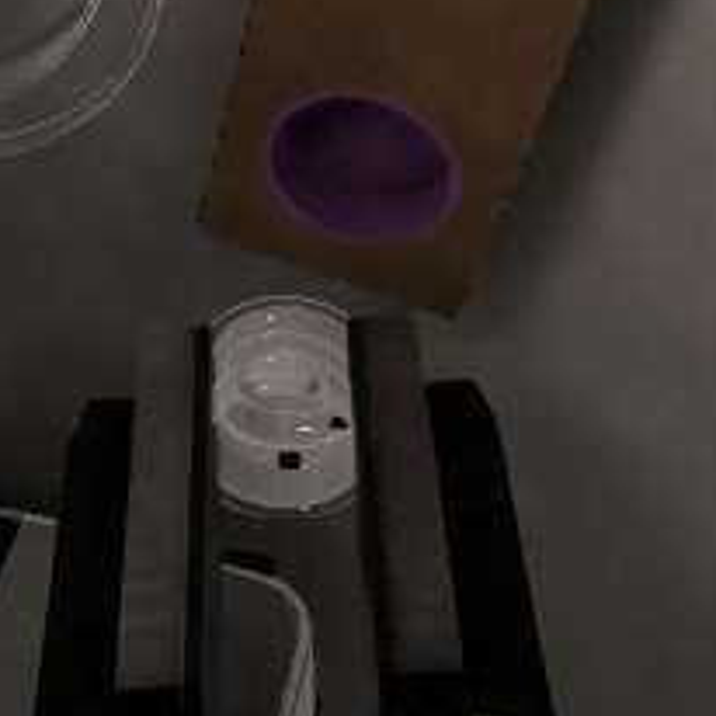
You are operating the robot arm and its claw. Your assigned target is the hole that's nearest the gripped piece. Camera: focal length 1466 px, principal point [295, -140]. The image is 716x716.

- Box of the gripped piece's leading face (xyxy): [194, 289, 383, 428]

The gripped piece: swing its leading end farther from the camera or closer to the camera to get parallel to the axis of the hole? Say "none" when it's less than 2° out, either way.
Closer
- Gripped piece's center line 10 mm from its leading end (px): [282, 439]
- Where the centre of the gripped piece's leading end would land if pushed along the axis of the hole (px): [342, 188]
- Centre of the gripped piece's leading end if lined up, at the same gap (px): [307, 342]
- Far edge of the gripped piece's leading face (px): [270, 426]
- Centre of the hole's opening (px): [359, 170]

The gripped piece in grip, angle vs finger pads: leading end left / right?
Right
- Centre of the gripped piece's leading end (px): [288, 360]

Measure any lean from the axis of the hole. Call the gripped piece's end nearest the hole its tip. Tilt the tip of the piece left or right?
Right

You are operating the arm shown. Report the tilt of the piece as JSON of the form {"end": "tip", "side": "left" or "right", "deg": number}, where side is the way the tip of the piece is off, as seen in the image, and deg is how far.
{"end": "tip", "side": "left", "deg": 10}
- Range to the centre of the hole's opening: 17.4 cm

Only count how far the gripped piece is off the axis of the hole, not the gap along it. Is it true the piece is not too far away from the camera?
No
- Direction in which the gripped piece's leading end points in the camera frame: [0.05, -0.46, 0.89]
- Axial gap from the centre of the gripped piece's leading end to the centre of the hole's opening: 25.9 mm
